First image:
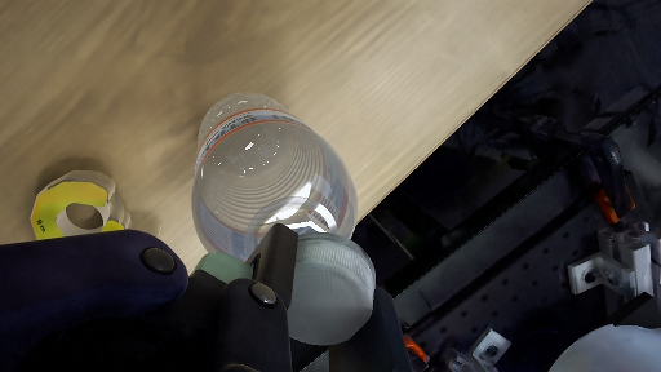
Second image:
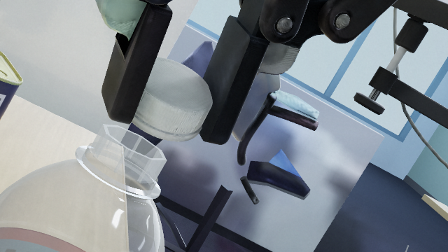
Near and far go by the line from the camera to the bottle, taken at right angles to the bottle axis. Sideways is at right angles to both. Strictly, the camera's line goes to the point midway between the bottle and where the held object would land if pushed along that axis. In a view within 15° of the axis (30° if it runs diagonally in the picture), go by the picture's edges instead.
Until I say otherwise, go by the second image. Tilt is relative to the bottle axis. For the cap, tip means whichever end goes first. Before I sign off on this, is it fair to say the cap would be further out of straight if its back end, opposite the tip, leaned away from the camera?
No
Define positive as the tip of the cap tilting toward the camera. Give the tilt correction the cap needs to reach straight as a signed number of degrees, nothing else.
22
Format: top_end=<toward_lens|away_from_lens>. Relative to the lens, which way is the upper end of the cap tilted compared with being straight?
top_end=toward_lens
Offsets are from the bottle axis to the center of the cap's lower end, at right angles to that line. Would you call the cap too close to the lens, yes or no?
No
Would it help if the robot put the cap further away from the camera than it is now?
No
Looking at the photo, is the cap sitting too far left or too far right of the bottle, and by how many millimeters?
Too far right, 2.3 mm
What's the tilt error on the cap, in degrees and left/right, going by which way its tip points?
2° right
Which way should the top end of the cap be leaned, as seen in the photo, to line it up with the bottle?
Right
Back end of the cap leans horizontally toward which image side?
Left
